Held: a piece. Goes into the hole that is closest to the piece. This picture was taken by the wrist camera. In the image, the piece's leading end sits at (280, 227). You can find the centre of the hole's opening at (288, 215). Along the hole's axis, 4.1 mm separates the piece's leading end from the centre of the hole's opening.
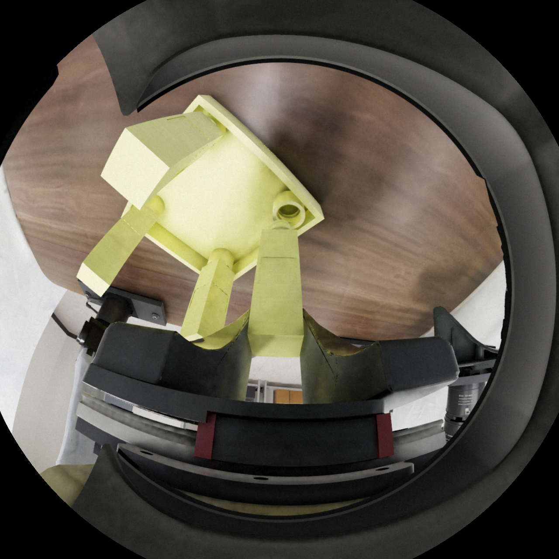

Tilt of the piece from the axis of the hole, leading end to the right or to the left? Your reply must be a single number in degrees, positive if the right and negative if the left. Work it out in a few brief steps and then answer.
Leading end at (280, 227)
50 mm back along its center line: (279, 261)
If it were straight, that would be at (279, 261)
The difference has a component of 0.5 px to the left
At about 1.25 px/mm, that's 0.5 / 1.25 = 0.4 mm
Its tail end leans asin(0.4 / 50) = 0° that way
So: 0
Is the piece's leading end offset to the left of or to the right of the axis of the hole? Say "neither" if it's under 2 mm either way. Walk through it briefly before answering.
Leading end at (280, 227), hole at (288, 215)
Gap along the axis ≈ 4.1 mm
Pushed straight in, it lands at (280, 225)
Its miss has a component of 8.6 px to the left
Scale that way ≈ 1.02 px/mm
Offset = 8.6 / 1.02 = 8.4 mm
So: Left
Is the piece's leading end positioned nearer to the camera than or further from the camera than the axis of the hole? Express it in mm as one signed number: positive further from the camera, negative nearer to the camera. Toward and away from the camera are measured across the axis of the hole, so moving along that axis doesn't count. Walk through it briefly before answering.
Leading end at (280, 227), hole at (288, 215)
Gap along the axis ≈ 4.1 mm
Pushed straight in, it lands at (280, 225)
Its miss has a component of 9.9 px further from the camera
Scale that way ≈ 0.87 px/mm
Offset = 9.9 / 0.87 = 11.4 mm
So: 11.4
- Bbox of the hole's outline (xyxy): [276, 204, 301, 226]
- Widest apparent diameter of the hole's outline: 26 px
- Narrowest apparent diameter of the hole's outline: 22 px
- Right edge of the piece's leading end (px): (290, 227)
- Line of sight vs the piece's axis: 32 degrees
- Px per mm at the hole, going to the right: 1.0
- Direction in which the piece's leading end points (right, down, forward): [0.02, -0.72, 0.69]
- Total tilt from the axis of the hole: 0 degrees
